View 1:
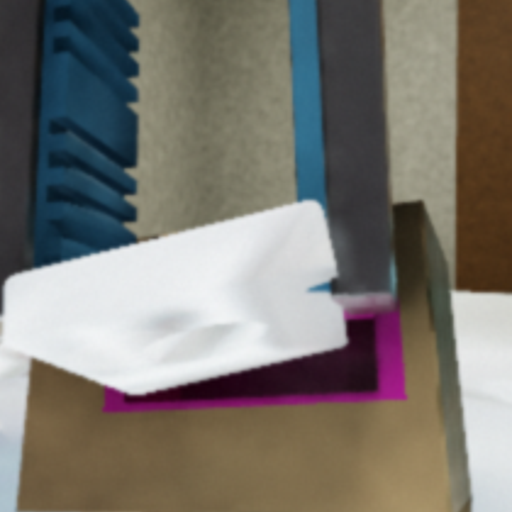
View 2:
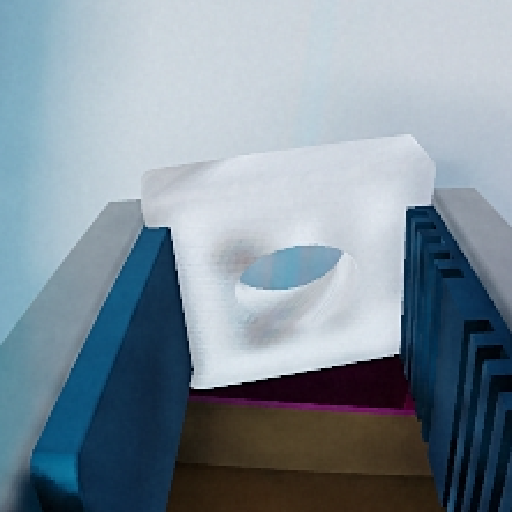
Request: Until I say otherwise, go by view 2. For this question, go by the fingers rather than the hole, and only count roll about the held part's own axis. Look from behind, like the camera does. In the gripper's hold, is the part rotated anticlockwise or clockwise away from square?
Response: It's rotated anticlockwise by 11 degrees.

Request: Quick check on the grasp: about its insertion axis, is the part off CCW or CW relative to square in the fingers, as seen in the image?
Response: CCW

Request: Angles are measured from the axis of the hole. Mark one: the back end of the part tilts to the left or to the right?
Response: left

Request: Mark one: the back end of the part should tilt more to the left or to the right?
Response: right

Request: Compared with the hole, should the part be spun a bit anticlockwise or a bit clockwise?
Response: clockwise

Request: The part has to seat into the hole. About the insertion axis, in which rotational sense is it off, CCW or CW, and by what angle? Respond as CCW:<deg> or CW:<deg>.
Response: CCW:11

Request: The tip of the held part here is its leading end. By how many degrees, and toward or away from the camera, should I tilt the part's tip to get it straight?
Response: 8 degrees, toward the camera.

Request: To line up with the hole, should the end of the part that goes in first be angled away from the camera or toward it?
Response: toward
